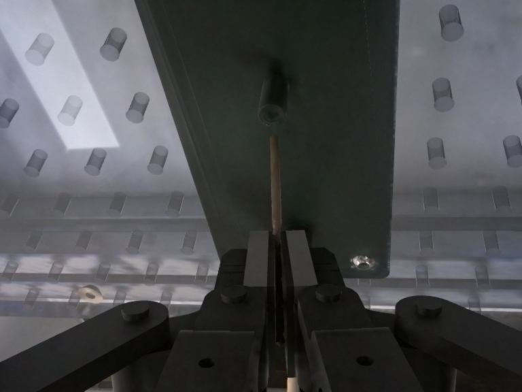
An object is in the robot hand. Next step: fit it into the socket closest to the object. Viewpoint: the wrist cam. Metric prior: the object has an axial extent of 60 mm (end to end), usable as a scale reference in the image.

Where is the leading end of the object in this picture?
(274, 137)
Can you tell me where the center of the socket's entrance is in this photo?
(271, 116)
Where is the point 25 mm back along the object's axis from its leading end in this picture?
(276, 214)
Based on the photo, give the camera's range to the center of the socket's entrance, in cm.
16.3 cm
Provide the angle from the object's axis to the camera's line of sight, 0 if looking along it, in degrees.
55
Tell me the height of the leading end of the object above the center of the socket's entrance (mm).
2
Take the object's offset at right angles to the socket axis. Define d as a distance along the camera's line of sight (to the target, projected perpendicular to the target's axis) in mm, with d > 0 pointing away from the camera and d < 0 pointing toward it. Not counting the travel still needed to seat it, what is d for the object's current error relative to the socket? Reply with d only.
6
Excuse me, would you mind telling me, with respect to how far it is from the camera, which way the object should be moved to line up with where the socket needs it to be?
Nearer the camera
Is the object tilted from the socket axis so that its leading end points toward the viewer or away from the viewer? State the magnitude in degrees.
12° toward
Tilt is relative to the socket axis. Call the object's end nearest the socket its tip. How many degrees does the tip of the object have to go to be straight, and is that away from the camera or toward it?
12°, away from the camera
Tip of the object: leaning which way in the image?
Left
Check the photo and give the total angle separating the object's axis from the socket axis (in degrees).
15
